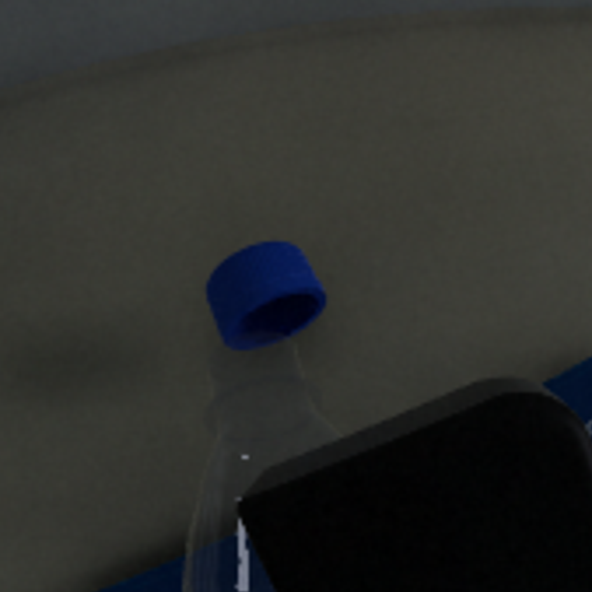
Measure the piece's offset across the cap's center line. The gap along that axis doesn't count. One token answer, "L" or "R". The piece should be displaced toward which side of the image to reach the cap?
R
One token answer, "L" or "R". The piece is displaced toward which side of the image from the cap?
L
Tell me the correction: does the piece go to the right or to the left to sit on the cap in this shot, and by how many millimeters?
To the right, 10.5 millimeters
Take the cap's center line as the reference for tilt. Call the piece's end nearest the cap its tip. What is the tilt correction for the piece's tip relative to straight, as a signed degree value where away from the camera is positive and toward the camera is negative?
-13°
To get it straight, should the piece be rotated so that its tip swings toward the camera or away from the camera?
Toward the camera
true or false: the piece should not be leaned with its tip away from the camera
true
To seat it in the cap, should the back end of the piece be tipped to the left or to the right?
right
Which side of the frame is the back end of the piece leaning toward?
Left
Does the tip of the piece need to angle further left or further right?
Further left
